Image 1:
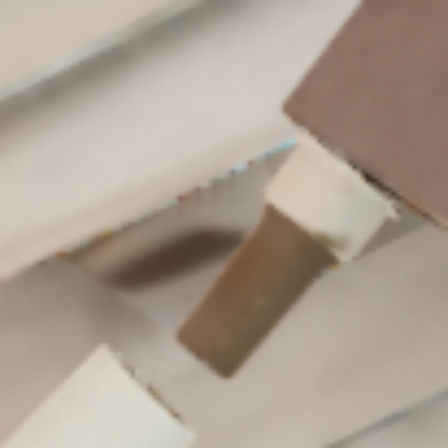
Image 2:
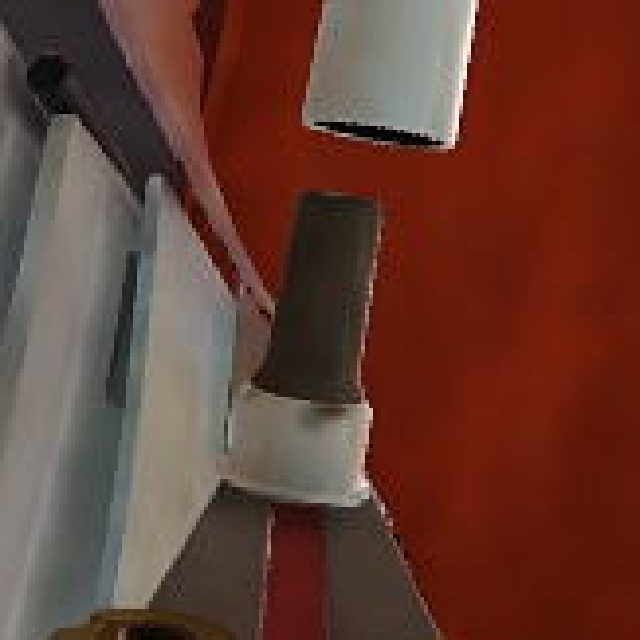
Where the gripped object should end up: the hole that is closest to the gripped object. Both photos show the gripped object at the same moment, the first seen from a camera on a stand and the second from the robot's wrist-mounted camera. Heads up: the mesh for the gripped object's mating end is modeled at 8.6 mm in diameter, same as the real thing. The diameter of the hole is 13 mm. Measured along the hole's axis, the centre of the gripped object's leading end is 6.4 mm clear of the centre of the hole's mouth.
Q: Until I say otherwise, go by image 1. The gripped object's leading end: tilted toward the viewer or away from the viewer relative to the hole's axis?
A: toward
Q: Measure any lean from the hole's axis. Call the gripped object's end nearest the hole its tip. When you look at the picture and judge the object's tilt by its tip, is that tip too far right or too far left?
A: The tip is too far right.
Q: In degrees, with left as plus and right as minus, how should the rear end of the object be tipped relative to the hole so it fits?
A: -6°
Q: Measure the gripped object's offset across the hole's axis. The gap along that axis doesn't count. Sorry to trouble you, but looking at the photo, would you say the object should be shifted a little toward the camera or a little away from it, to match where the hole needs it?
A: toward
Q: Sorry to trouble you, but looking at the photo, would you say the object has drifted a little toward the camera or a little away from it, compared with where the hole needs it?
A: away
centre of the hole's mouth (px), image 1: (149, 390)
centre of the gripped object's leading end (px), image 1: (200, 360)
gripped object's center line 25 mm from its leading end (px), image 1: (337, 188)
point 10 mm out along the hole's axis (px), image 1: (211, 327)
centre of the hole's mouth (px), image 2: (377, 134)
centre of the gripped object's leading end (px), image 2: (341, 195)
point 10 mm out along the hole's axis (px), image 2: (361, 237)
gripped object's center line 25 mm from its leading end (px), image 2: (296, 457)
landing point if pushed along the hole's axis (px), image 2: (352, 130)
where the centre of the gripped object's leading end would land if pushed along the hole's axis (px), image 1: (160, 400)
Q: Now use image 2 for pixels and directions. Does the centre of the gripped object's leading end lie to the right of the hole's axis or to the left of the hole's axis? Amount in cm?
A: left, 0.25 cm
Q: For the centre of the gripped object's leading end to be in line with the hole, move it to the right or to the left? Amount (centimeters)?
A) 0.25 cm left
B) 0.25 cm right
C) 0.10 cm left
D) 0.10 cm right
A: B
